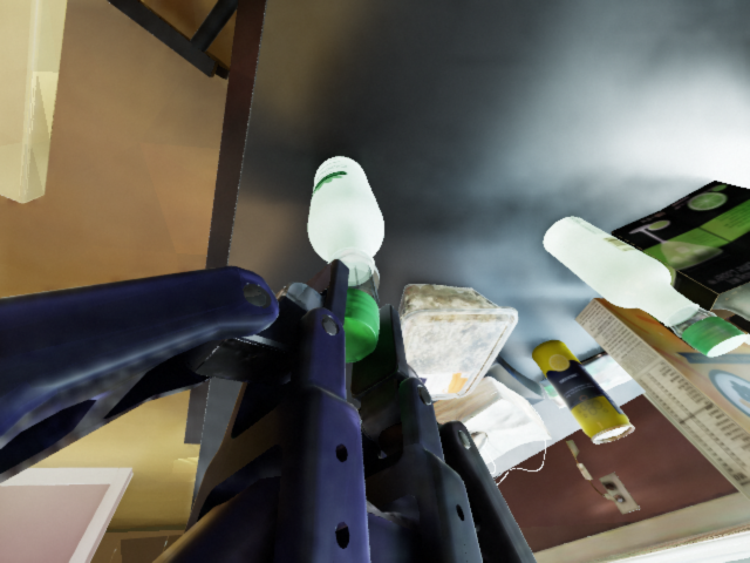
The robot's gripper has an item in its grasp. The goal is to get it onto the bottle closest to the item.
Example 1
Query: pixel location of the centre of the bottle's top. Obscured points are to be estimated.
(356, 303)
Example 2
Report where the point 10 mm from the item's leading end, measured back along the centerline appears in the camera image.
(345, 327)
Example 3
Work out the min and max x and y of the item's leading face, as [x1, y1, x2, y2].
[318, 286, 378, 332]
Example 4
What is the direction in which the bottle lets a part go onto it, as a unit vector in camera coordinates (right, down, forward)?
[-0.14, -0.61, 0.78]
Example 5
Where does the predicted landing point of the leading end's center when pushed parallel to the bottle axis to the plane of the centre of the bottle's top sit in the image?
(347, 304)
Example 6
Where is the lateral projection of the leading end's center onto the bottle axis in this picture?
(356, 310)
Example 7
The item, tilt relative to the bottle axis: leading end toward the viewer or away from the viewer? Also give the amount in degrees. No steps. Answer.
away, 4°
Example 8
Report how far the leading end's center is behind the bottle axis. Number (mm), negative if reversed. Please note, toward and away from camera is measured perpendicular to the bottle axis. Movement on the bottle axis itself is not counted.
-0.2
